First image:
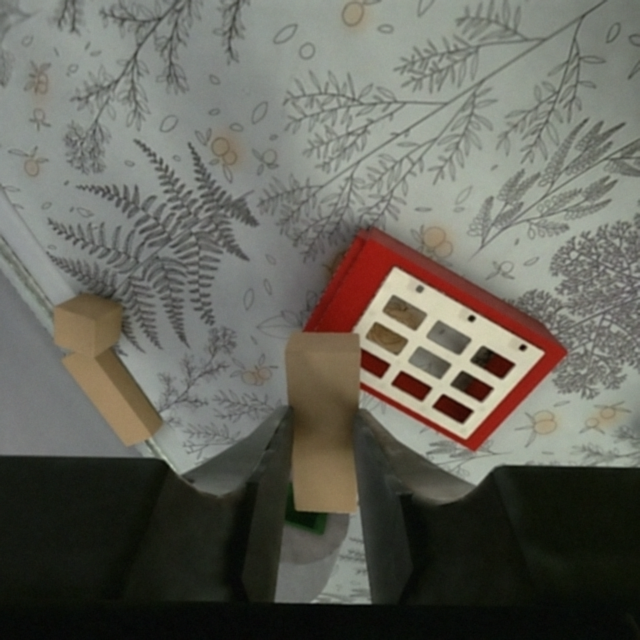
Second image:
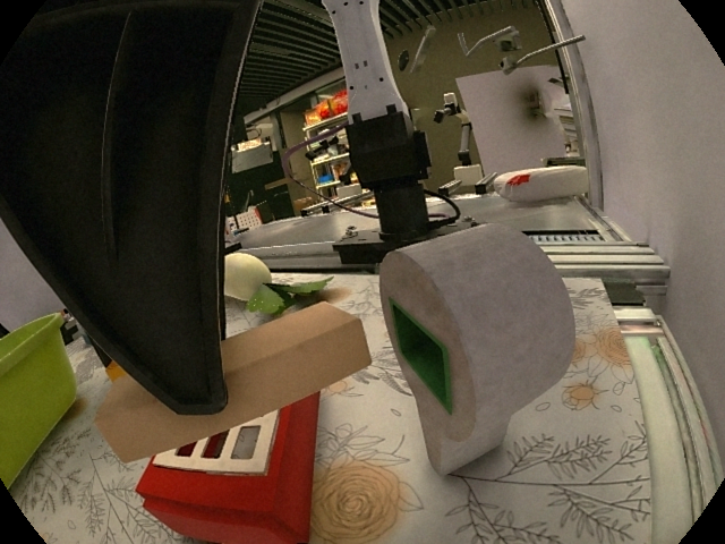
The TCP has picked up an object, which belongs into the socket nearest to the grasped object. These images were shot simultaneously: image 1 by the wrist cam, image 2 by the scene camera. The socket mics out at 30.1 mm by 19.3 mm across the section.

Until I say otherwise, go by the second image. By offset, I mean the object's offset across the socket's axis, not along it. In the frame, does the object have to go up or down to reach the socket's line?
It has to go down in the frame.
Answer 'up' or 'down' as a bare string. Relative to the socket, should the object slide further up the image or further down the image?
down
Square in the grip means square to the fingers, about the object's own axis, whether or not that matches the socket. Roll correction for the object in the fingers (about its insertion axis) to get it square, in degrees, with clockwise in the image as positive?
-4°
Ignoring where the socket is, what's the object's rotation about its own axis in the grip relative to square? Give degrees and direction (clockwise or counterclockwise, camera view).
4° clockwise
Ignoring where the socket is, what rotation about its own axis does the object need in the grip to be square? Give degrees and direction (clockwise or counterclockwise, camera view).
4° counterclockwise
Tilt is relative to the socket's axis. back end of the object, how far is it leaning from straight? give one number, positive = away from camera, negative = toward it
-14°
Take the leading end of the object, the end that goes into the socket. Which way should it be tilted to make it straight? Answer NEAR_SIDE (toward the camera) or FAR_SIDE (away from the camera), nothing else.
NEAR_SIDE
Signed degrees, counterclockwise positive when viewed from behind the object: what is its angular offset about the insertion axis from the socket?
+5
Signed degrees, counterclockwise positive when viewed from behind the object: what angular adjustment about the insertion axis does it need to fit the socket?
-5
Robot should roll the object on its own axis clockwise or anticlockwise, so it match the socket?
clockwise
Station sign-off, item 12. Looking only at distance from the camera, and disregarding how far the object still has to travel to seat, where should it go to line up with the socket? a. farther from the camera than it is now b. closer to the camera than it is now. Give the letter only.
b
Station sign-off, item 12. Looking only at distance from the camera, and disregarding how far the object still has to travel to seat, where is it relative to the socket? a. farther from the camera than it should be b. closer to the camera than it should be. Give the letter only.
a
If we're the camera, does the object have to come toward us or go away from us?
toward us
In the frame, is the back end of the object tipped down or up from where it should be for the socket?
down
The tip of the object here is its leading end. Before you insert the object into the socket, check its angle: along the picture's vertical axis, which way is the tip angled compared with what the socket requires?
Up
